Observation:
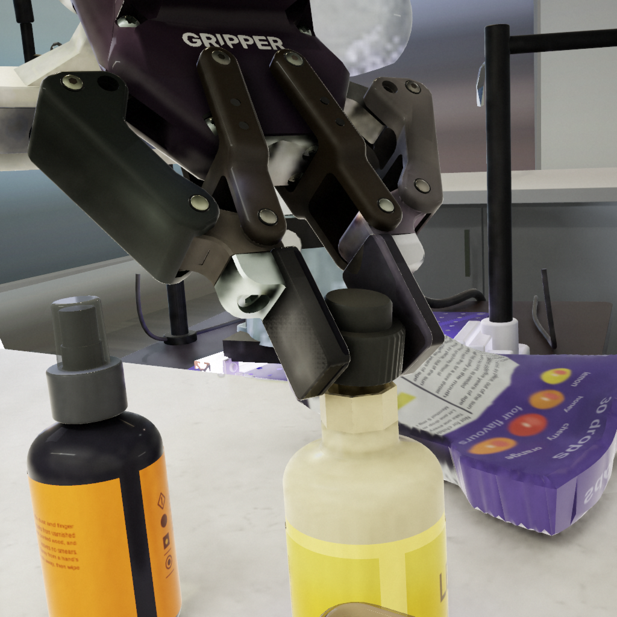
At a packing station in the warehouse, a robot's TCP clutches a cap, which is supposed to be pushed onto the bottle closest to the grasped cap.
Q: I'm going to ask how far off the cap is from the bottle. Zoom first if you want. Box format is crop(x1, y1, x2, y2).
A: crop(280, 270, 470, 460)
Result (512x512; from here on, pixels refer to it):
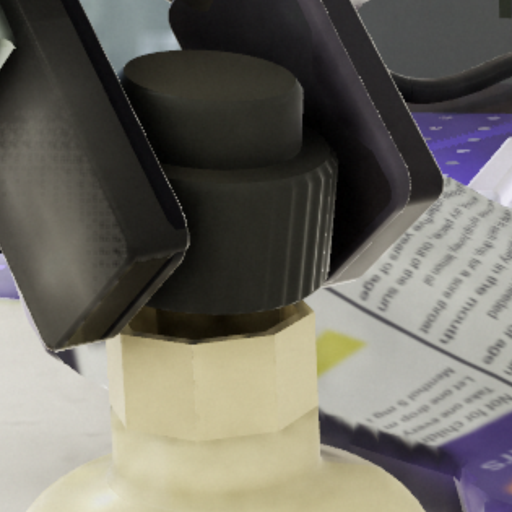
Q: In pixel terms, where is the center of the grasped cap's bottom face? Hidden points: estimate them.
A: x=196, y=263
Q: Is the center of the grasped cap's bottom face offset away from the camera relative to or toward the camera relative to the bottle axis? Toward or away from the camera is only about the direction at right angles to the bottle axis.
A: Toward
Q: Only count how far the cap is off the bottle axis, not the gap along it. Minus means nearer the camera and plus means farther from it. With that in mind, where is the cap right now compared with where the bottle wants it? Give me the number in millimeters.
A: -1.5 mm
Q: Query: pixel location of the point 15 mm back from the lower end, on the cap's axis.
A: x=206, y=126
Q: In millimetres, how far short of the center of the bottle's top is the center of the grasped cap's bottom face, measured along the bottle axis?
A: 5.6 mm
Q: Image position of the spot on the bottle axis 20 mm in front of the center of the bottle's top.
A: x=198, y=125
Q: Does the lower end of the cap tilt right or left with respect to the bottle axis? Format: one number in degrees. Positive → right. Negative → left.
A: -7
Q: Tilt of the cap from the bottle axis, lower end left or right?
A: Left
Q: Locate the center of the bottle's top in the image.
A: x=207, y=311
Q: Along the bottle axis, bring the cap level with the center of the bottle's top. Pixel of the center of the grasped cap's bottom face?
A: x=198, y=315
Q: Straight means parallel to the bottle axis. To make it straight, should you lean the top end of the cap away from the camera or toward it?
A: away
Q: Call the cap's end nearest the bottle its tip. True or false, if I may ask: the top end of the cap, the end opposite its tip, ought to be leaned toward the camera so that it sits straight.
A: False
